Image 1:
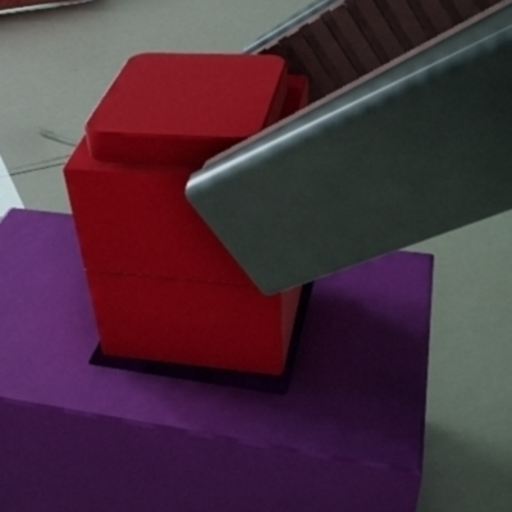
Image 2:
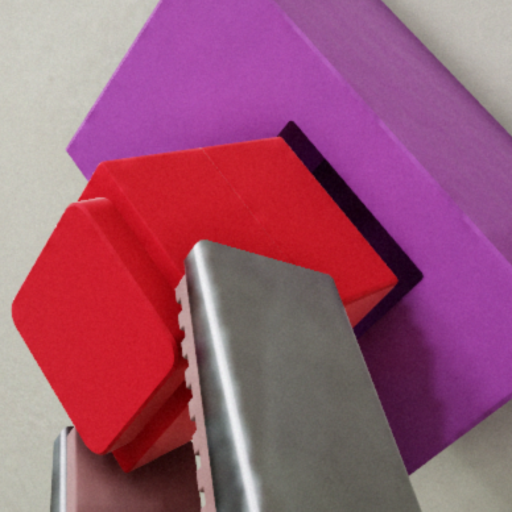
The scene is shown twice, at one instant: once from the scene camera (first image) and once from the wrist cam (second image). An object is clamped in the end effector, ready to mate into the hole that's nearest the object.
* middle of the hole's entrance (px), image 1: [208, 315]
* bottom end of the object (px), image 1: [210, 303]
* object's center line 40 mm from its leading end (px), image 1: [190, 109]
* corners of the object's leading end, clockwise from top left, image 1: [151, 244], [308, 257], [282, 376], [101, 354]
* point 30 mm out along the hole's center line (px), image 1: [203, 174]
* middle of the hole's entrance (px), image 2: [294, 260]
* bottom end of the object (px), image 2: [286, 264]
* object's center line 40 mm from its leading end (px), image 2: [103, 325]
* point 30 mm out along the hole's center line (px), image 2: [180, 297]
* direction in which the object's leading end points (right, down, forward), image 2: [0.64, -0.14, 0.75]
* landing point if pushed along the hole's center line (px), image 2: [295, 261]
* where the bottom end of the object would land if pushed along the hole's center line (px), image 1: [210, 316]
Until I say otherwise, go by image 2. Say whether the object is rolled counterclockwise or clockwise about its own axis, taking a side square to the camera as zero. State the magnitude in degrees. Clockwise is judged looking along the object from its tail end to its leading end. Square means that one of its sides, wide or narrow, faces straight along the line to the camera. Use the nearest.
counterclockwise, 25°
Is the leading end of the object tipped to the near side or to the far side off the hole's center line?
near side
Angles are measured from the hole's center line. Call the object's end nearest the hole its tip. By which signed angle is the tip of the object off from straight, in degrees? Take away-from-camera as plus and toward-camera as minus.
-4°
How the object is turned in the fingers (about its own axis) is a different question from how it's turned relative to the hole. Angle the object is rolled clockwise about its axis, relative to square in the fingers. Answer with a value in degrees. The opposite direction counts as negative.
1
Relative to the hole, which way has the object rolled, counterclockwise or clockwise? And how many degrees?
counterclockwise, 1°
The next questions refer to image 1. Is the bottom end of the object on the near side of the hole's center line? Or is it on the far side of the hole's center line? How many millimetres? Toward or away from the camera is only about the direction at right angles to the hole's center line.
0.0 mm
